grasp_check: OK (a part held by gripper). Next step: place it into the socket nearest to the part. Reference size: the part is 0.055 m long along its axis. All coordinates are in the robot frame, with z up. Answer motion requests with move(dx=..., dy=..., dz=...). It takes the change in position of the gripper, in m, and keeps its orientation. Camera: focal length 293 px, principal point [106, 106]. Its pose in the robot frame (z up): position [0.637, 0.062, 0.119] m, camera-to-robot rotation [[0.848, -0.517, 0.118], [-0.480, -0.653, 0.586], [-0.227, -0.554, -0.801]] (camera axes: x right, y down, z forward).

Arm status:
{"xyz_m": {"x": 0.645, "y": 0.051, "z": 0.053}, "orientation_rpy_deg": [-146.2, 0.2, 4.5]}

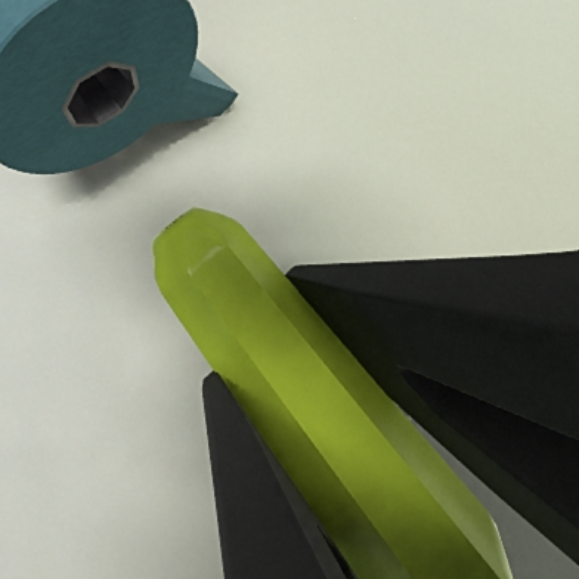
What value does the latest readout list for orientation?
[-146.2, 0.2, 4.5]
